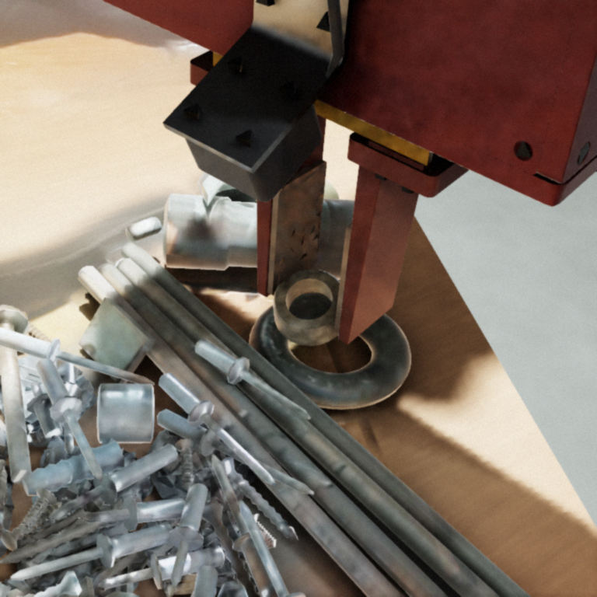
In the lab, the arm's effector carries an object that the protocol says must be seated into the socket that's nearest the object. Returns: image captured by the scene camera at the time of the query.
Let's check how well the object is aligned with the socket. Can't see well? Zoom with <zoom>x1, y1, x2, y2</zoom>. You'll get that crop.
<zoom>160, 220, 450, 510</zoom>
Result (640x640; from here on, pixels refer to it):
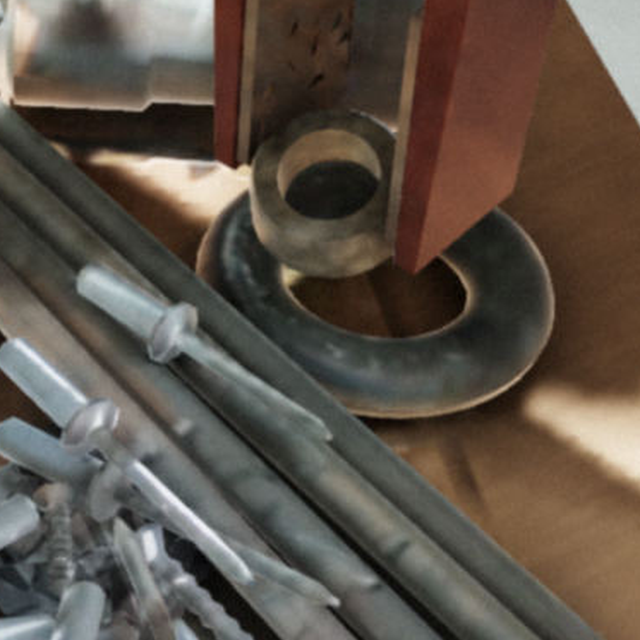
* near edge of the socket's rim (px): [368, 335]
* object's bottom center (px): [333, 203]
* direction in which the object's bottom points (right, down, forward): [0.10, 0.48, 0.87]

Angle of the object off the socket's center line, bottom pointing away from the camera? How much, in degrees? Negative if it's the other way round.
25

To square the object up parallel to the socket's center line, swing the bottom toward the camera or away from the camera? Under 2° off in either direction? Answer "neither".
toward
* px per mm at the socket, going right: 7.0
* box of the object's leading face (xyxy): [251, 130, 417, 278]

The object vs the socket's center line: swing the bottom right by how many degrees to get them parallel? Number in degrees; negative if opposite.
-9

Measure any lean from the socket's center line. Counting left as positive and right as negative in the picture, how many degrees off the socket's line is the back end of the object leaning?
9°

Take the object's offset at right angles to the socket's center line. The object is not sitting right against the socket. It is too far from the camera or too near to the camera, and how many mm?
Too near to the camera, by 6.0 mm.

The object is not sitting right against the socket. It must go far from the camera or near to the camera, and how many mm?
Far from the camera, by 6.0 mm.
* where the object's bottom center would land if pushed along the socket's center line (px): [322, 276]

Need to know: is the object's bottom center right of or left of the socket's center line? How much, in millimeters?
left, 7.7 mm

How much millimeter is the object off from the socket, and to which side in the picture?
7.7 mm to the left
